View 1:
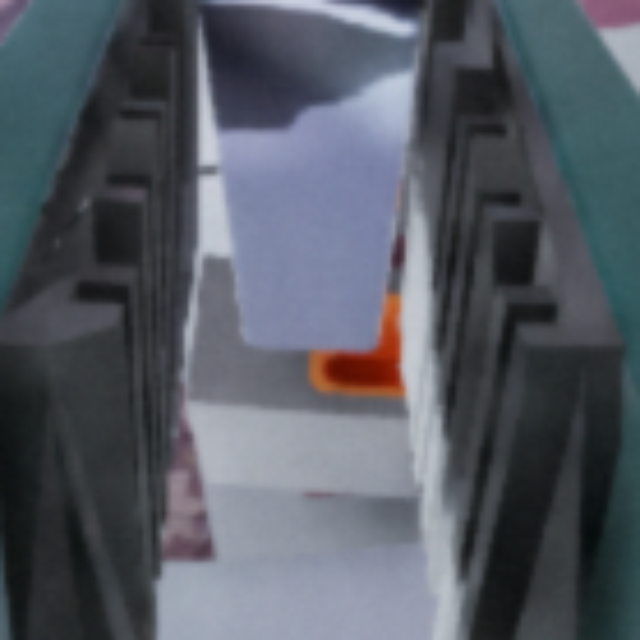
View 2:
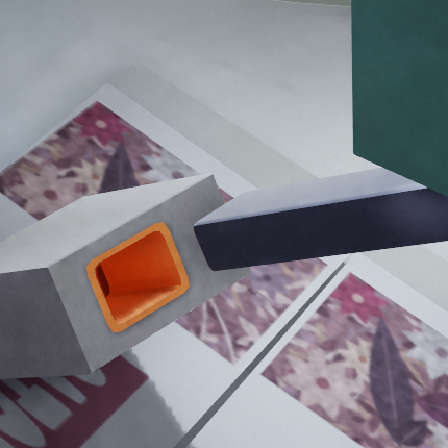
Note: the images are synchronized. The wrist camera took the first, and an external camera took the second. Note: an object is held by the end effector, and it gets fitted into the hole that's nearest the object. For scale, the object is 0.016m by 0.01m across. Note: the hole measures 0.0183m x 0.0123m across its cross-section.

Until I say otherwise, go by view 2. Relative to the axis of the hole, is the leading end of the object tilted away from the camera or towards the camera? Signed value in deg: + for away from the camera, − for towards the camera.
-0.5

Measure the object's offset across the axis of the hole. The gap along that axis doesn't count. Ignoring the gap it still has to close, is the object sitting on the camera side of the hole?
No

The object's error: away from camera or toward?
Away from the camera.

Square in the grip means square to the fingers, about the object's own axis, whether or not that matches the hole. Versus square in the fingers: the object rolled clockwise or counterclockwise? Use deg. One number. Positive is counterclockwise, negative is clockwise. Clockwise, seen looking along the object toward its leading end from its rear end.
-1.6

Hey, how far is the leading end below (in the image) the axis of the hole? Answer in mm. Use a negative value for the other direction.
-6.2

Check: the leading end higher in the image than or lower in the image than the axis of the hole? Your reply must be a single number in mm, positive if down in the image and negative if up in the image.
-6.2

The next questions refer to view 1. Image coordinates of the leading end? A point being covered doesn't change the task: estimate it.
[312, 313]

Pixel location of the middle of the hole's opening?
[394, 344]

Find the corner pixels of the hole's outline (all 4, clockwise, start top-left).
[328, 297], [463, 306], [461, 392], [321, 383]

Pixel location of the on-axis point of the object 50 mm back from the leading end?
[312, 87]

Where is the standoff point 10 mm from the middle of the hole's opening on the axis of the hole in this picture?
[400, 316]

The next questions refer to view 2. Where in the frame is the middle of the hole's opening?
[138, 276]

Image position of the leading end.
[227, 231]

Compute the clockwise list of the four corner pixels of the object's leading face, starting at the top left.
[188, 225], [245, 189], [265, 237], [209, 274]

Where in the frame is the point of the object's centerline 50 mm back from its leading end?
[431, 199]

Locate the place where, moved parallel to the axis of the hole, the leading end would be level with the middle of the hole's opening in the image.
[172, 239]

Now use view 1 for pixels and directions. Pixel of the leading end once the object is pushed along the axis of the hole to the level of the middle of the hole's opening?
[310, 359]

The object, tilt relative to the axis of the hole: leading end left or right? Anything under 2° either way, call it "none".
none

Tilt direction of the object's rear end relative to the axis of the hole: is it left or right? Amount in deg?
Left, 0.6°
